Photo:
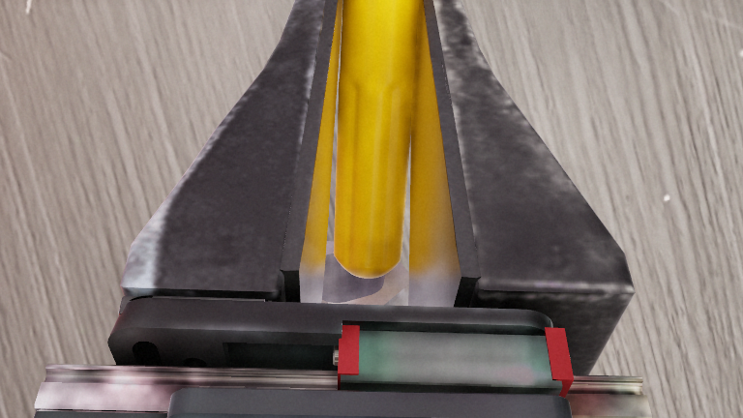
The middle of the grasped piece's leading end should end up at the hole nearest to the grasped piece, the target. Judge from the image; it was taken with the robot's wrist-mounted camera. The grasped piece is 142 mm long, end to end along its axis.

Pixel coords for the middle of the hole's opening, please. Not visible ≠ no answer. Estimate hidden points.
(342,275)
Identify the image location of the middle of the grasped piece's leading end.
(367,273)
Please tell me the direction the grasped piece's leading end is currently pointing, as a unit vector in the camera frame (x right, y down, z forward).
[-0.05, 0.90, 0.43]
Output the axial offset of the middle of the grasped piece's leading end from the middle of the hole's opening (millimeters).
2.7 mm
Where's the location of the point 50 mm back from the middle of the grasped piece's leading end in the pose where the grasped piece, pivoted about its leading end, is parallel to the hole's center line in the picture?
(361,73)
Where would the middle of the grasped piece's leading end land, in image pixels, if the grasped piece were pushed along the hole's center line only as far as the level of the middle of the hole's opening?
(367,282)
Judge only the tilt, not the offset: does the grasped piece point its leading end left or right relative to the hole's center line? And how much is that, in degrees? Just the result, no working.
left, 4°
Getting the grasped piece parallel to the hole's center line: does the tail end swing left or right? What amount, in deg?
left, 4°
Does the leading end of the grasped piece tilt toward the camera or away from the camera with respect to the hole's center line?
toward
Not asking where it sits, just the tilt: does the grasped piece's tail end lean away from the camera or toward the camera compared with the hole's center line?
away
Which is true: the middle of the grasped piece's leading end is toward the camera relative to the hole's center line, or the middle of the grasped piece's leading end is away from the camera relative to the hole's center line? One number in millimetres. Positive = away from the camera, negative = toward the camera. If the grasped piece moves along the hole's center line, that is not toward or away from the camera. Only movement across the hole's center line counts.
-3.5
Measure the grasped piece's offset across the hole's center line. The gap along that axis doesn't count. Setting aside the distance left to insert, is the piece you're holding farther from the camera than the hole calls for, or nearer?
Nearer
